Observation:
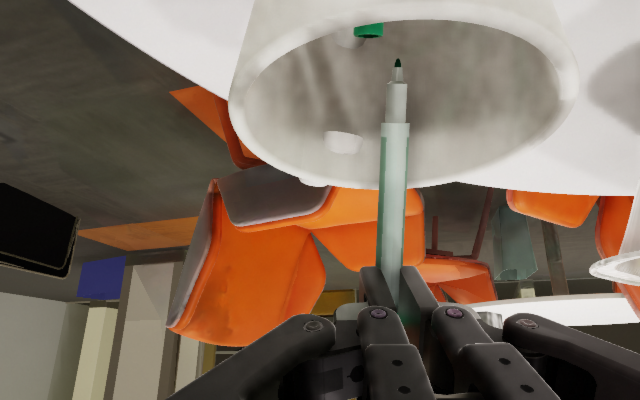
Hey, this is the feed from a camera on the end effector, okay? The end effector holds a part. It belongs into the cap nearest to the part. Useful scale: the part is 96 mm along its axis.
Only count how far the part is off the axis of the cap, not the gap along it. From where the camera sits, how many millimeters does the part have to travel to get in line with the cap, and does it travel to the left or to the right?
10.5 mm, to the left

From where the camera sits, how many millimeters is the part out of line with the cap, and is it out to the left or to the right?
10.5 mm, to the right

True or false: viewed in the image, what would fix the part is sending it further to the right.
False
